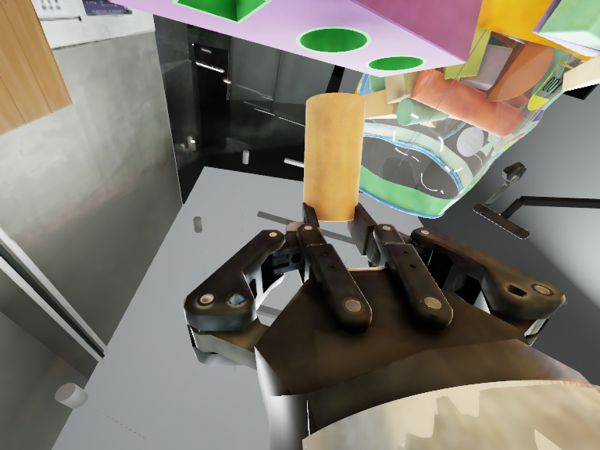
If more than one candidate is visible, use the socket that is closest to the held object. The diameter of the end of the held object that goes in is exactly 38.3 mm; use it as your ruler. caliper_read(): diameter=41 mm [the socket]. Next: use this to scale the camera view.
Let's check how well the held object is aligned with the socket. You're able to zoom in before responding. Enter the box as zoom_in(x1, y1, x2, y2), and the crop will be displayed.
zoom_in(210, 0, 540, 330)
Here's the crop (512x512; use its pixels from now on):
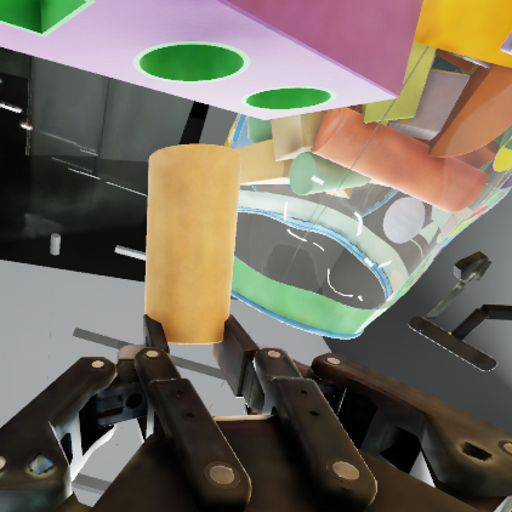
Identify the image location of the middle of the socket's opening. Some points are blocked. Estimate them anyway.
(190, 65)
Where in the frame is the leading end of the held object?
(194, 157)
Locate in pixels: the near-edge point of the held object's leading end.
(196, 142)
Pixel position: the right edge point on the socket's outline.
(243, 64)
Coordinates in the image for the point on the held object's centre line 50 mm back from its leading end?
(188, 280)
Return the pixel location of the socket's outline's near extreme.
(191, 44)
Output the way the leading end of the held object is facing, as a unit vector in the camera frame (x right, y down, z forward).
[0.02, -0.97, -0.23]
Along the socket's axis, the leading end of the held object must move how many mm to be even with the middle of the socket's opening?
33 mm
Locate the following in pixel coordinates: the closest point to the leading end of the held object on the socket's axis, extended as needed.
(184, 158)
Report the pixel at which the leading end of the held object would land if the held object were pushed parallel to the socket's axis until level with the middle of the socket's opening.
(202, 60)
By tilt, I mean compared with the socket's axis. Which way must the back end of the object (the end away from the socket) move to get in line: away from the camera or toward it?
Away from the camera
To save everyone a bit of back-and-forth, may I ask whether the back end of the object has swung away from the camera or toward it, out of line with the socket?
Toward
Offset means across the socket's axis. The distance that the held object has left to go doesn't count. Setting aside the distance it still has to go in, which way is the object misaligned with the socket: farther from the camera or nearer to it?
Nearer
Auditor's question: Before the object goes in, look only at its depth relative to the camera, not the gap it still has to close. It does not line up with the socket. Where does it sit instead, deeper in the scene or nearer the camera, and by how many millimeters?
Nearer the camera, 5 mm
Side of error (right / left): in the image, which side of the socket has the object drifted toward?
Right
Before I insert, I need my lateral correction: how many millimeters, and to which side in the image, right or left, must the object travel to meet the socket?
4 mm, left
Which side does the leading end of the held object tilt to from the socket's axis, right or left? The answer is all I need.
Left
